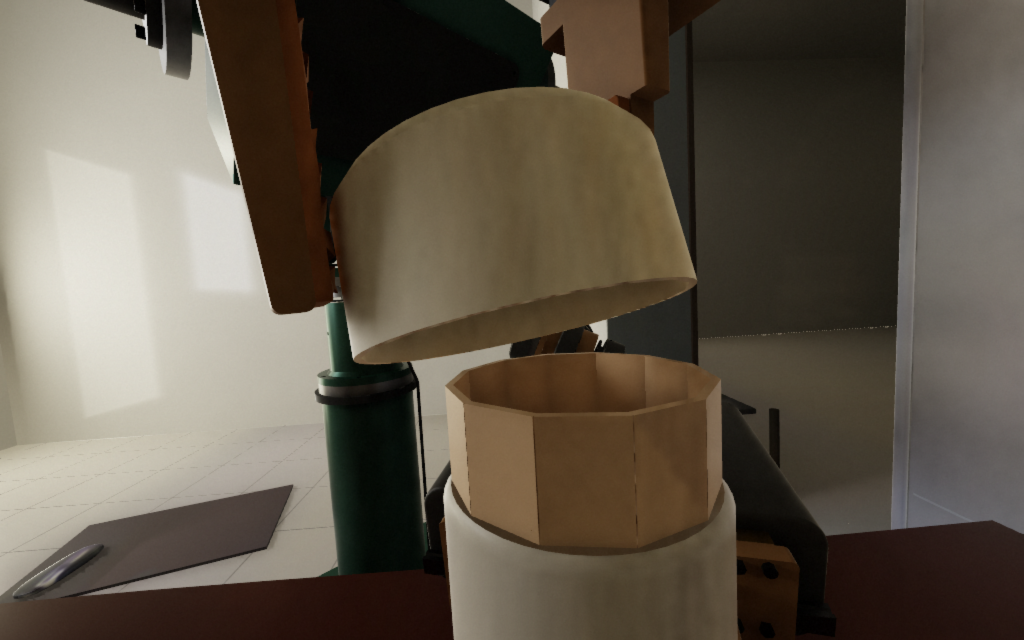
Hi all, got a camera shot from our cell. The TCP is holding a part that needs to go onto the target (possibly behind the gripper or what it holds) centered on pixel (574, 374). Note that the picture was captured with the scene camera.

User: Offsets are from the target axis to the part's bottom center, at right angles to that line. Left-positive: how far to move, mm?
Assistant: -8.2 mm
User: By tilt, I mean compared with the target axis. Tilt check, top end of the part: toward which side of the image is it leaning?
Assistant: Left
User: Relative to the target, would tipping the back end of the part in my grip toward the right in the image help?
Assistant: Yes
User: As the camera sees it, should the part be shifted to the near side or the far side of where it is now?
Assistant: the far side
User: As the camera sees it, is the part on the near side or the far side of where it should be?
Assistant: the near side
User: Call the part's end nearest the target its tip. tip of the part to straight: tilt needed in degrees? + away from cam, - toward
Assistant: +11°
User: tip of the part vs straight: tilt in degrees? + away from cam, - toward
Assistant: -11°
